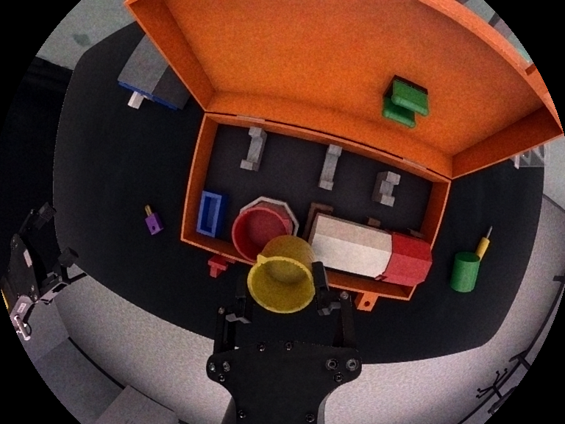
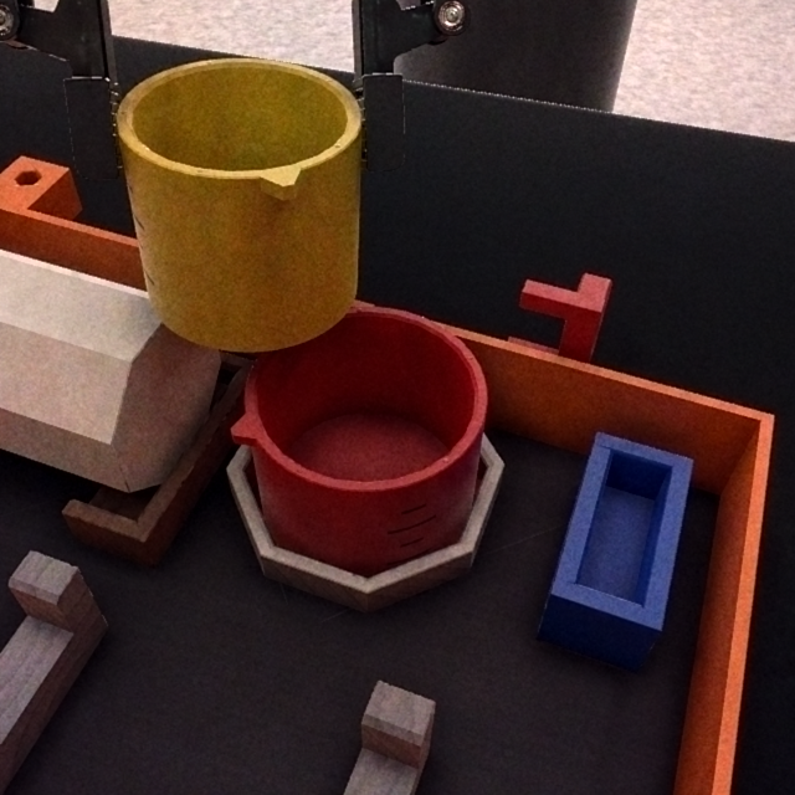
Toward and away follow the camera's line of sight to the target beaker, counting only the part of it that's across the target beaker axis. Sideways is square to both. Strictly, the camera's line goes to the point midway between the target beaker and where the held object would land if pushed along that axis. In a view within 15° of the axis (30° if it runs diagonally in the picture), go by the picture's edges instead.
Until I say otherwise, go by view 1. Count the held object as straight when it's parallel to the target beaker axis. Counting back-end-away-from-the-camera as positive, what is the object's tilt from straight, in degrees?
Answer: 4 degrees
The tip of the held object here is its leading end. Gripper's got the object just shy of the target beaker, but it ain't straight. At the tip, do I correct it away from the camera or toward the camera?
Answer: Away
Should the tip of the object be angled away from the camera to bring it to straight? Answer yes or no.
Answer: yes
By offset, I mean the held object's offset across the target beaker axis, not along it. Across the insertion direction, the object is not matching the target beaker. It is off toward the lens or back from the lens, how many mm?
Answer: Back from the lens, 3 mm.
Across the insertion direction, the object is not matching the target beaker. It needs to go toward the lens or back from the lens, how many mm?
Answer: Toward the lens, 3 mm.
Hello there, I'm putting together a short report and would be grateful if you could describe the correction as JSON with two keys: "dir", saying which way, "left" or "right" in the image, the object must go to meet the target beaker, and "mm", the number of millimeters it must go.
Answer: {"dir": "left", "mm": 33}
